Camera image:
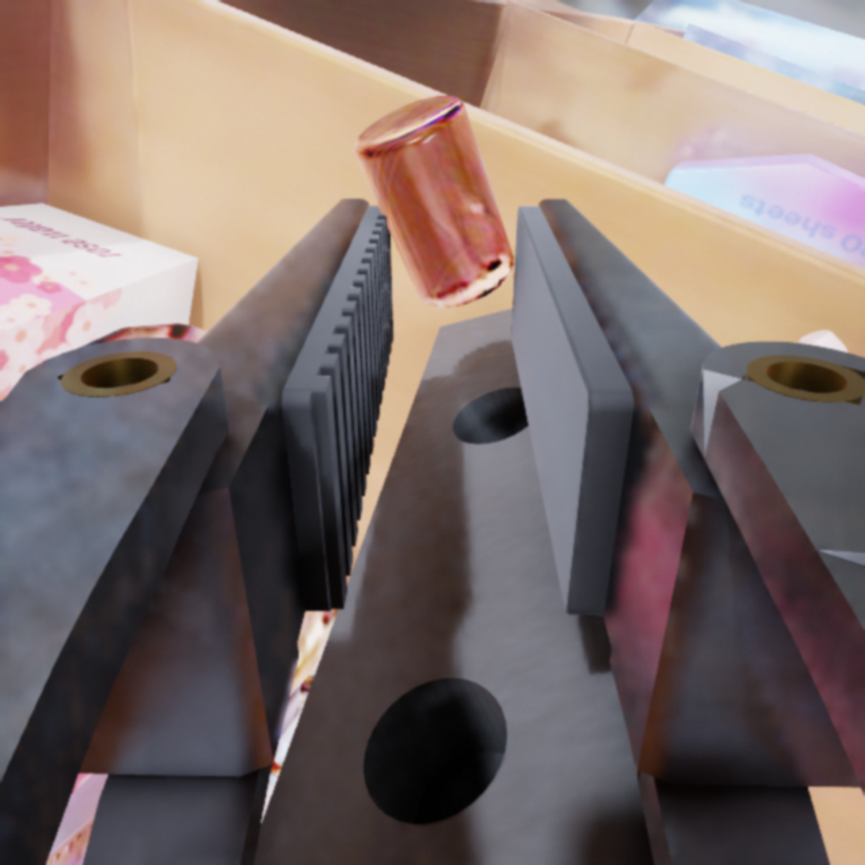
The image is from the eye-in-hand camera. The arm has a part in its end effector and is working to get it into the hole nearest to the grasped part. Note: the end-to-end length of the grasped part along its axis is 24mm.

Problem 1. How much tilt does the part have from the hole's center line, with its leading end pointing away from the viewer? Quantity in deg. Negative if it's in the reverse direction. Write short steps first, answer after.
If it were straight, the part would be seen about 70° from end-on
It's seen about 62° from end-on
Its tail end leans 70 - 62 = 8° toward the viewer, so its leading end points away from the viewer
Answer: 8
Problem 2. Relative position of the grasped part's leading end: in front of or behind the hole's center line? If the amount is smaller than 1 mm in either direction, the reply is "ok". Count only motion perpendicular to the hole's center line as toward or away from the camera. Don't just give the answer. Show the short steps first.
Leading end at [466, 279], hole at [496, 414]
Gap along the axis ≈ 26.0 mm
Pushed straight in, it lands at [516, 418]
Its miss has a component of 10.8 px toward the viewer
Scale that way ≈ 3.04 px/mm
Offset = 10.8 / 3.04 = 3.6 mm
Answer: in front
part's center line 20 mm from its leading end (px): [418, 153]
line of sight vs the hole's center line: 59°
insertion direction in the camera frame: [0.35, 0.79, 0.50]
